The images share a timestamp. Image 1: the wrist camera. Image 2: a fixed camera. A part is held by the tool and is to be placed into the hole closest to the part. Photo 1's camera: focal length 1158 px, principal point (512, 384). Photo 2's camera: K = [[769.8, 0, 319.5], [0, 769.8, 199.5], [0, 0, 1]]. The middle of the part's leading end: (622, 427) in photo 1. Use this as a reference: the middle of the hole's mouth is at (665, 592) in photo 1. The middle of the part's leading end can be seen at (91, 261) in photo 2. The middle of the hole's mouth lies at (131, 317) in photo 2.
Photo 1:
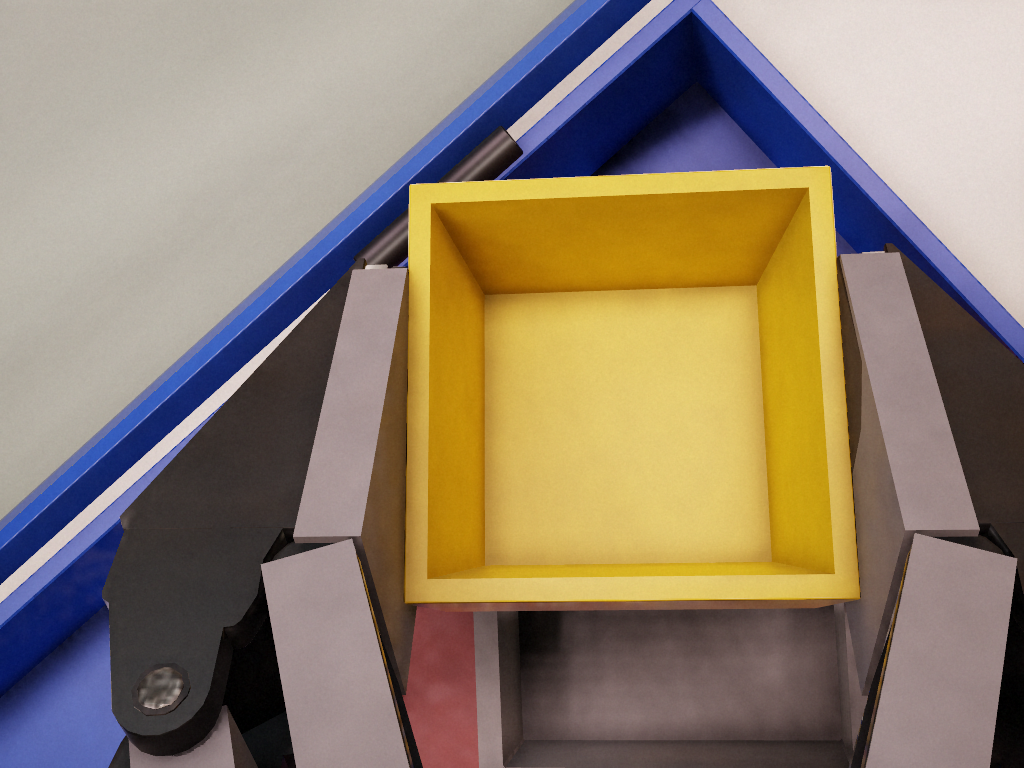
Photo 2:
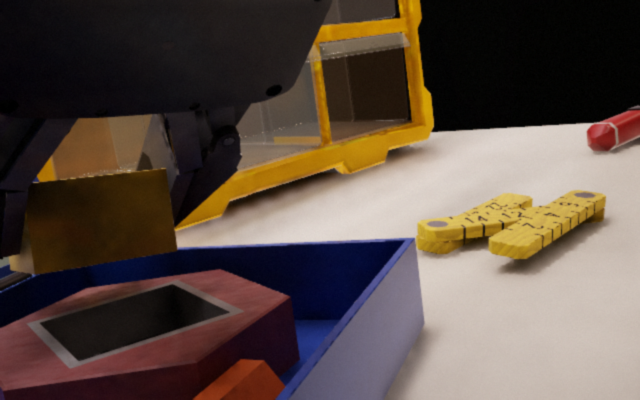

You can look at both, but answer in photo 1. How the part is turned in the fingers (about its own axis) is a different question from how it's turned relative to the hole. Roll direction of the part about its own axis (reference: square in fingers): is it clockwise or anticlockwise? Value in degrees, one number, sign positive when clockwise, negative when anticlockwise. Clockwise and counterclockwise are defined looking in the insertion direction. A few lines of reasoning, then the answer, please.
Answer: Across its leading end, its midline runs from (445, 431) to (805, 423)
Square in the fingers, that would run from (445, 430) to (805, 424)
So it's rolled about 0°
Final answer: 0

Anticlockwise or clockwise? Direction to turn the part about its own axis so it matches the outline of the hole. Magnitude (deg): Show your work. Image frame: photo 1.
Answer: Across its leading end, its midline runs from (445, 431) to (805, 423)
Matched to the hole, that would run from (445, 434) to (805, 420)
So it's rolled about 1° clockwise
Final answer: Anticlockwise, 1 degree

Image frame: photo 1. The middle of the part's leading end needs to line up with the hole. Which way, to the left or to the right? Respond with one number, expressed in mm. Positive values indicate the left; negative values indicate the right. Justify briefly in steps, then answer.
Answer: Leading end at (622, 427), hole at (665, 592)
Gap along the axis ≈ 16.4 mm
Pushed straight in, it lands at (632, 431)
Its miss has a component of 30.9 px to the left
Scale that way ≈ 7.11 px/mm
Offset = 30.9 / 7.11 = 4.3 mm
Final answer: -4.3

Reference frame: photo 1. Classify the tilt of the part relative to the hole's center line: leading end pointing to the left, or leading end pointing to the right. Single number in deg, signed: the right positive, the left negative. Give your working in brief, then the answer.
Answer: Leading end at (622, 427)
20 mm back along its center line: (622, 394)
If it were straight, that would be at (607, 422)
The difference has a component of 15.2 px to the right
At about 8.96 px/mm, that's 15.2 / 8.96 = 1.7 mm
Its rear end leans asin(1.7 / 20) = 5° that way, so its leading end points to the left
Final answer: -5

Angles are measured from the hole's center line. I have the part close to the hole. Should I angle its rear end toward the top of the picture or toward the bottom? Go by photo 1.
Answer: Bottom

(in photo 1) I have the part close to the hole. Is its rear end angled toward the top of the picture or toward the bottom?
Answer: Top

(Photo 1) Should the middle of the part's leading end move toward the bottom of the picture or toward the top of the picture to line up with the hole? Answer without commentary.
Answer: Down

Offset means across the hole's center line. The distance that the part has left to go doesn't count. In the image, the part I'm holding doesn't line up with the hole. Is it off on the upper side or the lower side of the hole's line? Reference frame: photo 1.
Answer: upper
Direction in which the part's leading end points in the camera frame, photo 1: [0.10, 0.22, 0.97]
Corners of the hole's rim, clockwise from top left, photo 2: (39, 322), (172, 284), (230, 312), (78, 361)
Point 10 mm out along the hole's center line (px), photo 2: (126, 288)
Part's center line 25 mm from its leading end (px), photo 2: (81, 189)
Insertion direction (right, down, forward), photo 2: [0.13, 0.97, 0.19]
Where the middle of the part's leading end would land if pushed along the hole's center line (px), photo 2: (100, 306)

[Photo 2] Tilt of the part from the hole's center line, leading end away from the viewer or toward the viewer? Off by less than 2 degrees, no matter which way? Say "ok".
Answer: Toward

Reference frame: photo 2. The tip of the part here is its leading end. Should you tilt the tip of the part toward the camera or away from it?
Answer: away
